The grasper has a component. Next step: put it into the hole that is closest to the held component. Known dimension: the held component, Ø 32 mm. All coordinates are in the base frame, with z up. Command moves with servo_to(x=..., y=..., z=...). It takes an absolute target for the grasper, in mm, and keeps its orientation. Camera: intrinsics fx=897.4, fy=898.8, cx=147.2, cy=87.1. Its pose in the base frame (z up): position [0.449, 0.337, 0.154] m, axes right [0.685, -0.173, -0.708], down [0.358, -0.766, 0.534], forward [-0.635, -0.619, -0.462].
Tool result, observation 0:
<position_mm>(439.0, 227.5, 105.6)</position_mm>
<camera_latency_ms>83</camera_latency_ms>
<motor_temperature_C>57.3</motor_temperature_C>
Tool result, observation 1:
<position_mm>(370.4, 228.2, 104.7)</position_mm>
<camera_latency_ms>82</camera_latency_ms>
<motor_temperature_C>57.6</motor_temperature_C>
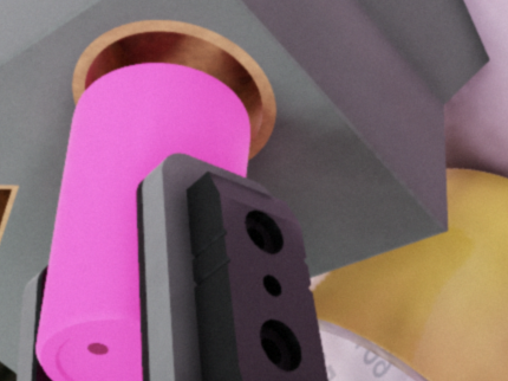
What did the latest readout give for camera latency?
82 ms
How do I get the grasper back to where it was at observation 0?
servo_to(x=439.0, y=227.5, z=105.6)
